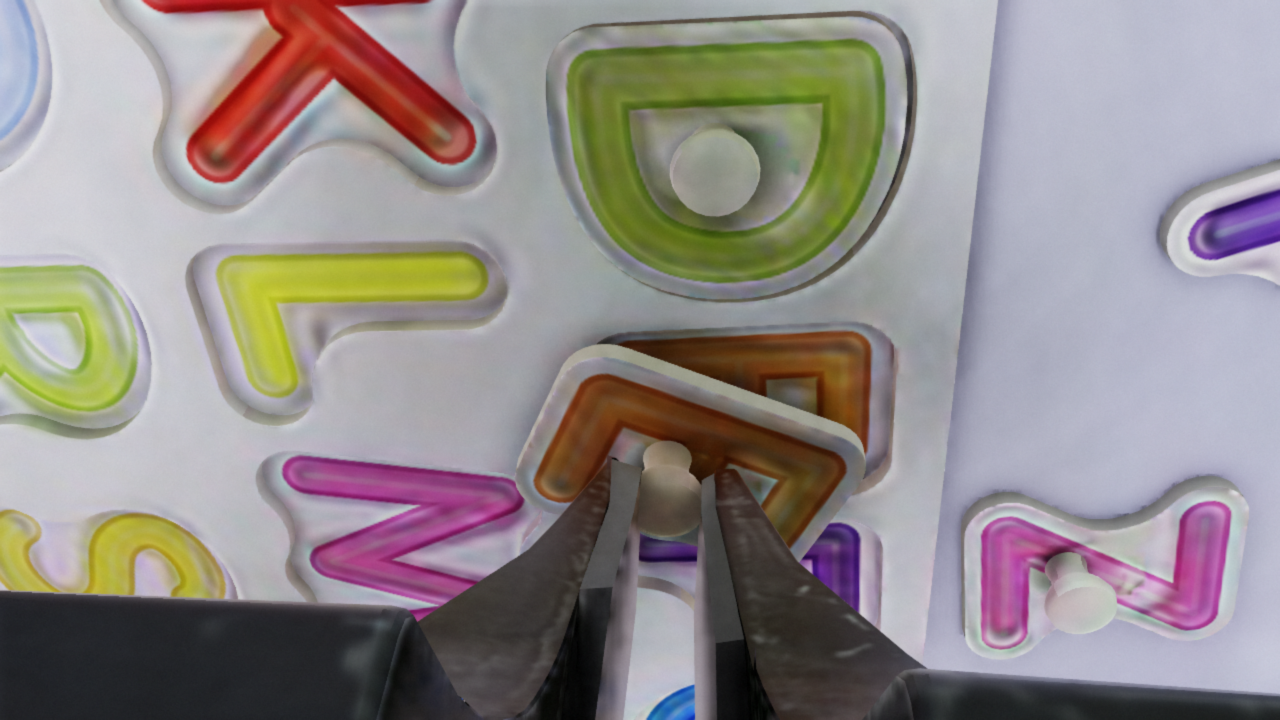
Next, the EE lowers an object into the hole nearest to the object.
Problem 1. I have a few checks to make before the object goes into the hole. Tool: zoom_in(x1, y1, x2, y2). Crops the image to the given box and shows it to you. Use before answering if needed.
zoom_in(380, 0, 1100, 720)
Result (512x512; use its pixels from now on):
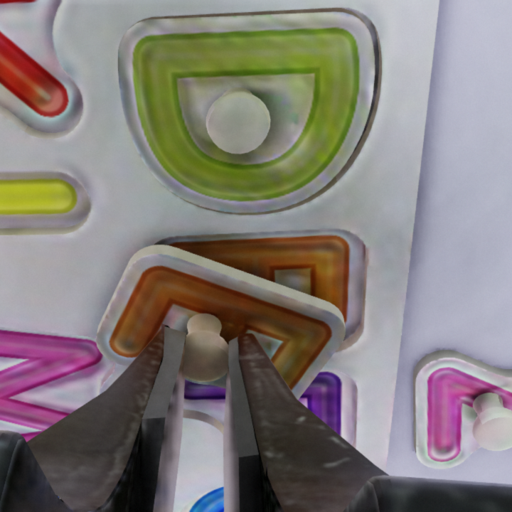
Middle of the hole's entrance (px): (255, 297)
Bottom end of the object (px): (219, 328)
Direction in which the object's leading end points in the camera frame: [0.05, -0.62, 0.79]

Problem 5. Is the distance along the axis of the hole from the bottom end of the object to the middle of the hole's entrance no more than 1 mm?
No
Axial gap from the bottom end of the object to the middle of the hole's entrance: 11 mm
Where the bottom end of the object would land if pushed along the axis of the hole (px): (219, 297)

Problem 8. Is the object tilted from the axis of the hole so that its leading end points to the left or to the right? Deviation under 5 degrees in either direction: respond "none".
none

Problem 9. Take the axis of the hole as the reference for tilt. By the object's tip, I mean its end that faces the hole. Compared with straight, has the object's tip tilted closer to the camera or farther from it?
Closer to the camera.

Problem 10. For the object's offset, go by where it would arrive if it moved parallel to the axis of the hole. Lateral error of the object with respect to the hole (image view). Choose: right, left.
Left

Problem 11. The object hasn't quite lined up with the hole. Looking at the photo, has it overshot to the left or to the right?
It has overshot to the left.

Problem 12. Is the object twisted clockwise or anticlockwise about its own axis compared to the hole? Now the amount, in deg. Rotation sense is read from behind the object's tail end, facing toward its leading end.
28 degrees clockwise

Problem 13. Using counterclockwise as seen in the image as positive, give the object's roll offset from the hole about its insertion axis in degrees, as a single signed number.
-28

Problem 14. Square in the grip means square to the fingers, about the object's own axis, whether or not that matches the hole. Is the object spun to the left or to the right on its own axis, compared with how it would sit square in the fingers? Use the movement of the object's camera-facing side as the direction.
Right

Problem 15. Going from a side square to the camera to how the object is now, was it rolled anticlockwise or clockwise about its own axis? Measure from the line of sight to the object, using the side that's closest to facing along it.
Clockwise
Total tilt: 6 degrees
